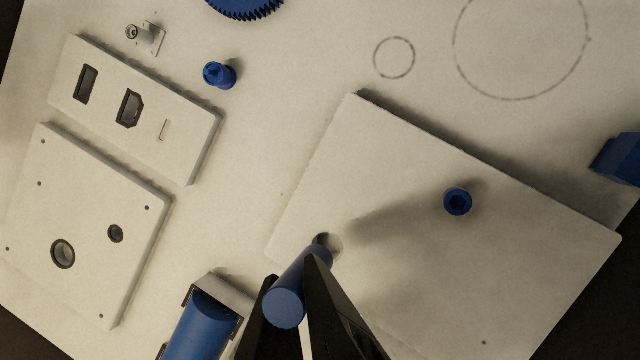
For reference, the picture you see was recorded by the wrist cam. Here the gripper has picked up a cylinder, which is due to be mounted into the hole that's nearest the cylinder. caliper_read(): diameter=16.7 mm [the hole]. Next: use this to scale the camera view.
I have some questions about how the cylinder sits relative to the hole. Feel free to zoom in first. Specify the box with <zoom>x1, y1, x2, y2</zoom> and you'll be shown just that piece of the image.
<zoom>260, 190, 410, 340</zoom>
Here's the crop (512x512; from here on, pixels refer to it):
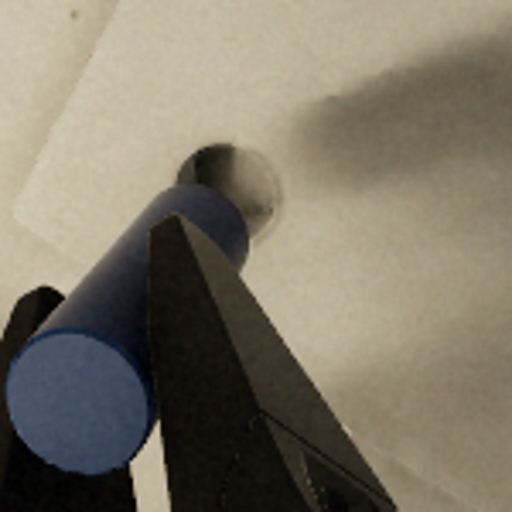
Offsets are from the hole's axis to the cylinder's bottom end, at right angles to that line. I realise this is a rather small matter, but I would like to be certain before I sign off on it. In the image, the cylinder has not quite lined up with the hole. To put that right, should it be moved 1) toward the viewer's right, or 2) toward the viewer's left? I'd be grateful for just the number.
2
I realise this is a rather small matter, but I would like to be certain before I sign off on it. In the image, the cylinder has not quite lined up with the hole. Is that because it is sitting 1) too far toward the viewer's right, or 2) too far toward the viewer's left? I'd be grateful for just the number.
1
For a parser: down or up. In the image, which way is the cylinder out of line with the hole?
up
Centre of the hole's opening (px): (224, 194)
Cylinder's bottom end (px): (194, 237)
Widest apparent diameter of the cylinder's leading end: 114 px
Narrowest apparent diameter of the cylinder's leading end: 104 px
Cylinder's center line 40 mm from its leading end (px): (105, 364)
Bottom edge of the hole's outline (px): (224, 243)
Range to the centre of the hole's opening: 20.2 cm
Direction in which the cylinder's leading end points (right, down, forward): [0.24, -0.13, 0.96]
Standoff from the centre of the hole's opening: 28.6 mm
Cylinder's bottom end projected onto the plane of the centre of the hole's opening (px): (235, 179)
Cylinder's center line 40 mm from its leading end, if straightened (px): (108, 360)
